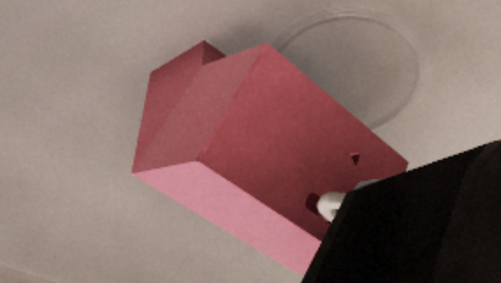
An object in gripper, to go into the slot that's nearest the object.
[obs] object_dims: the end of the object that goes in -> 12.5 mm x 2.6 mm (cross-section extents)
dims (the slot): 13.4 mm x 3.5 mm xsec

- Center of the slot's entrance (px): (331, 214)
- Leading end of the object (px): (328, 214)
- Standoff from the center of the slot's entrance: 4.2 mm
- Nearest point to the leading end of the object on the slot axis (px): (345, 213)
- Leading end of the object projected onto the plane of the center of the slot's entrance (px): (314, 215)
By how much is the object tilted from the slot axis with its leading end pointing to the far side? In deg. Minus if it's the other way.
1
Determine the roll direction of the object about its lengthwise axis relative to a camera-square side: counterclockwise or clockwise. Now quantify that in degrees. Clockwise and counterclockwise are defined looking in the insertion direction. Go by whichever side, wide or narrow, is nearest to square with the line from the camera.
31° clockwise
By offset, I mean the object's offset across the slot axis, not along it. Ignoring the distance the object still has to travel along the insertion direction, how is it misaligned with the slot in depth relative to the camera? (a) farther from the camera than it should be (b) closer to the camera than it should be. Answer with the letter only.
b
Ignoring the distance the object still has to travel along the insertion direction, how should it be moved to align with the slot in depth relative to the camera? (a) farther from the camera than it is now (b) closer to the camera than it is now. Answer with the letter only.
a
